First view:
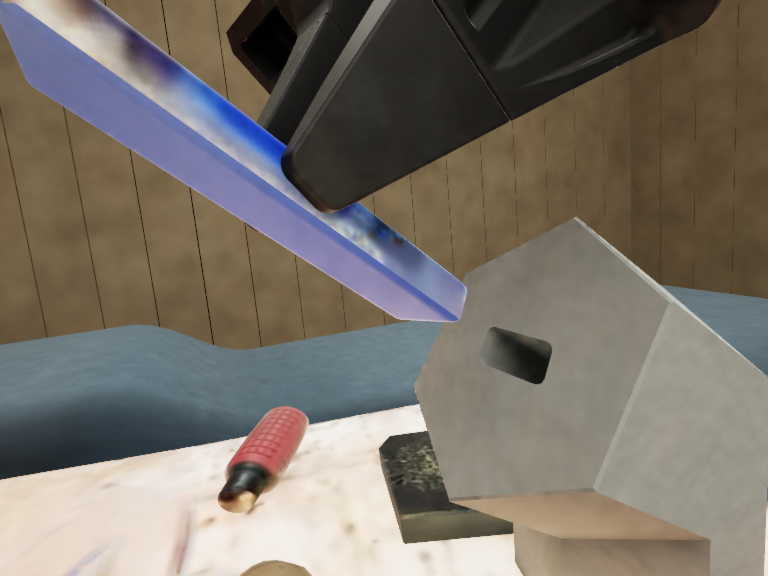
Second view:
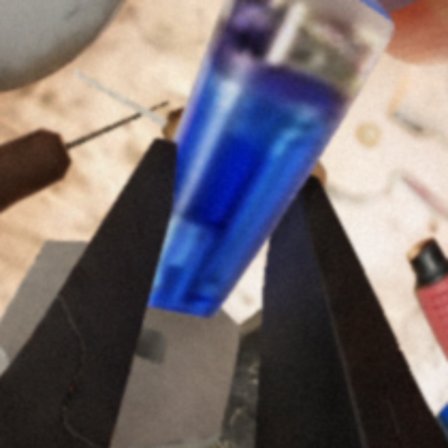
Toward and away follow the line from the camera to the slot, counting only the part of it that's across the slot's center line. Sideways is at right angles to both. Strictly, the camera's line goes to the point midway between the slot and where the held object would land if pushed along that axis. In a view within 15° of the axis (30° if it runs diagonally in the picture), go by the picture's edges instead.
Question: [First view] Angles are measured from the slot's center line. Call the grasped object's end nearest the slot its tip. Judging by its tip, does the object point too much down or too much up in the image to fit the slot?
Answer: down
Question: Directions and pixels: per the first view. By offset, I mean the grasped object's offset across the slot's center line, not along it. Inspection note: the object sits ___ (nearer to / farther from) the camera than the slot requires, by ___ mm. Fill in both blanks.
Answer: Farther from, 3.2 mm
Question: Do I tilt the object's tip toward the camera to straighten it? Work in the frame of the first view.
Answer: Yes.
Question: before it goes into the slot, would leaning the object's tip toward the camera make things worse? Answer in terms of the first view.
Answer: no
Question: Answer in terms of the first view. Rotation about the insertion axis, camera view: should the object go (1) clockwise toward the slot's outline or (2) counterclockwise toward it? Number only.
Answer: 1
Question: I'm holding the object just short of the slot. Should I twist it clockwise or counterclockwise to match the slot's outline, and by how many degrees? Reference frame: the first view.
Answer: Clockwise, 11.0 degrees.
